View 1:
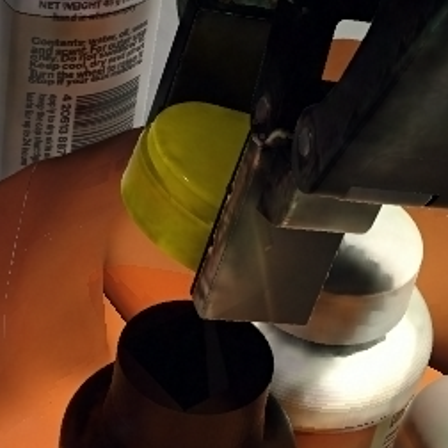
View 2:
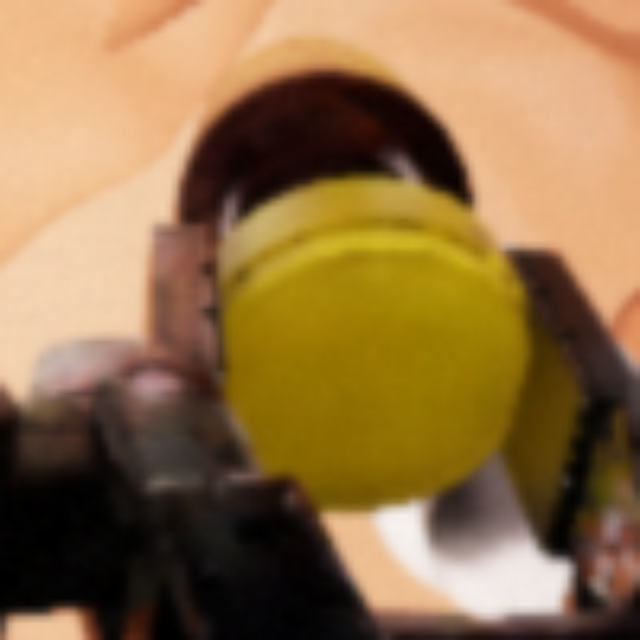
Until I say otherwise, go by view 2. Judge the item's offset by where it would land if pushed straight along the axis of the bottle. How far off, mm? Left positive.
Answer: -0.7 mm
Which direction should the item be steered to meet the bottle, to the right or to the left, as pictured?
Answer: It should be steered to the left.
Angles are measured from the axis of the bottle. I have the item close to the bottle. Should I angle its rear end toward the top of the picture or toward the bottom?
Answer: Top
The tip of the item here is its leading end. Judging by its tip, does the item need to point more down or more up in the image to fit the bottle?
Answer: down
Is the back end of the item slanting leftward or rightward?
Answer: It slants rightward.
